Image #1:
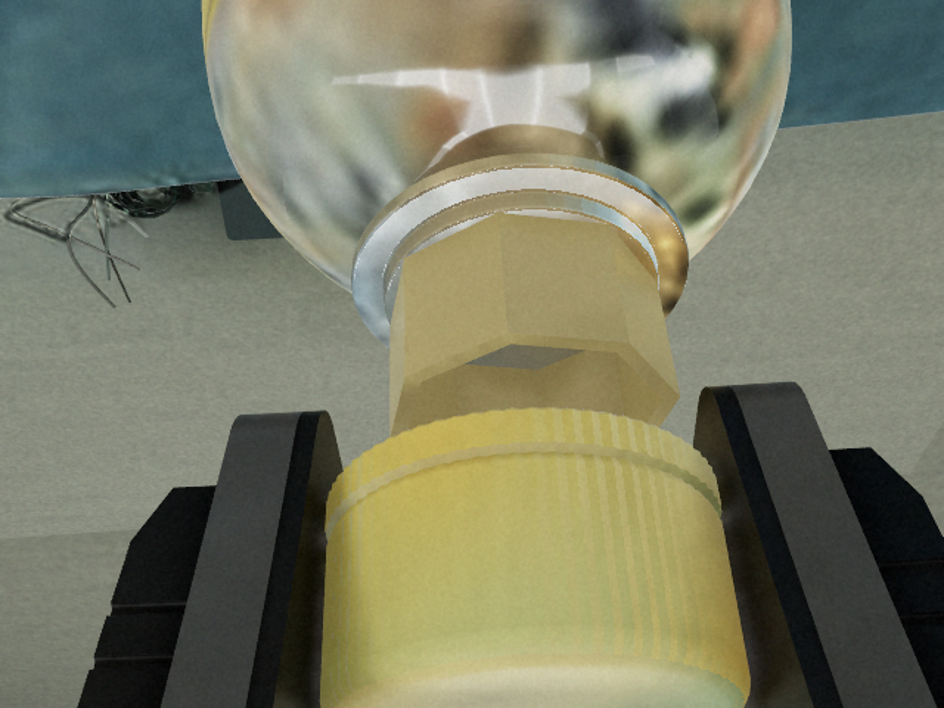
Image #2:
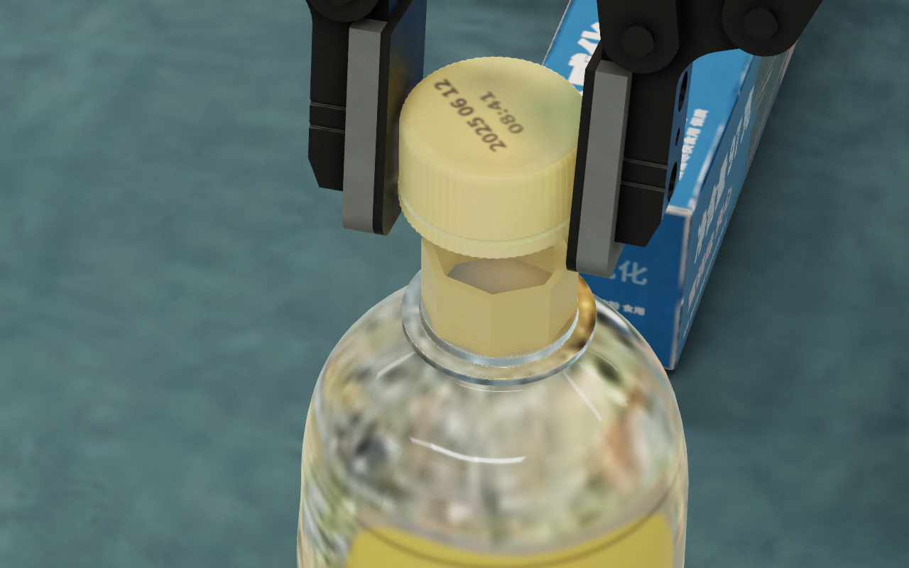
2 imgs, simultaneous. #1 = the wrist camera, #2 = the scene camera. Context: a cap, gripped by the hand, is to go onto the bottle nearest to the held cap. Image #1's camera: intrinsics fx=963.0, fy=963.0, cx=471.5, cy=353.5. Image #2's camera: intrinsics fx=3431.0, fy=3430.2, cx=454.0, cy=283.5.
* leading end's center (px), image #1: (521, 508)
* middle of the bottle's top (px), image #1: (532, 418)
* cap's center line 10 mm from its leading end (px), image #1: (529, 631)
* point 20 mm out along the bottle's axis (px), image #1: (553, 645)
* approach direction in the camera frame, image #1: [-0.04, -0.81, 0.58]
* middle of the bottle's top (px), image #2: (500, 245)
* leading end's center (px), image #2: (494, 193)
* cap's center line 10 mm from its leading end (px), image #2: (494, 146)
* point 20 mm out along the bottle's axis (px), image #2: (502, 153)
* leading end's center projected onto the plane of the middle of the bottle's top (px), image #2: (493, 236)
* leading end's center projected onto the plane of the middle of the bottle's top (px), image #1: (512, 408)
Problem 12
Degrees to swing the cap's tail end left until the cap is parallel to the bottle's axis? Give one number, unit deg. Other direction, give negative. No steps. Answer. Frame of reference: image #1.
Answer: -0.7
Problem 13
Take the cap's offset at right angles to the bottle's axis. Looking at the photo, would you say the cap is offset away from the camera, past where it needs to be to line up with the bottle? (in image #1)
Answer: No
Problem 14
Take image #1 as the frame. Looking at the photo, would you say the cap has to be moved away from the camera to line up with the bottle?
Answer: Yes
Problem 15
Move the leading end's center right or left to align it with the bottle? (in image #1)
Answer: right
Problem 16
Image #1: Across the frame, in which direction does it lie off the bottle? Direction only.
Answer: left
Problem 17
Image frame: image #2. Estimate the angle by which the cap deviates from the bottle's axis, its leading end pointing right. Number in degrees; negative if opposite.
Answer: 0.7
